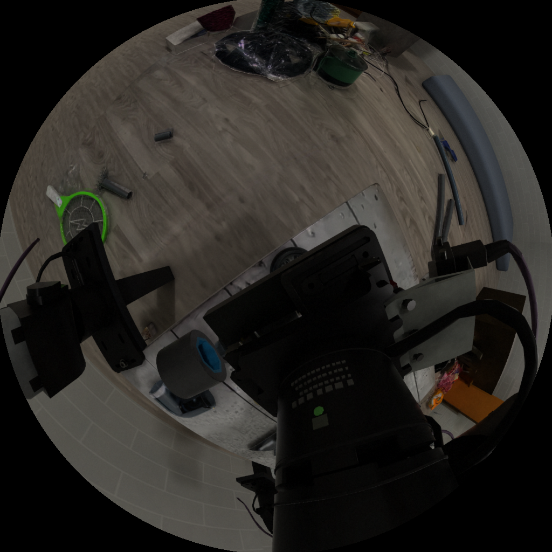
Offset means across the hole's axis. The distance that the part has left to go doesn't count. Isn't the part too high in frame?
No

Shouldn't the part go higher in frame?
Yes

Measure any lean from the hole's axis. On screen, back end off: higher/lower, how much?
Higher, 5°
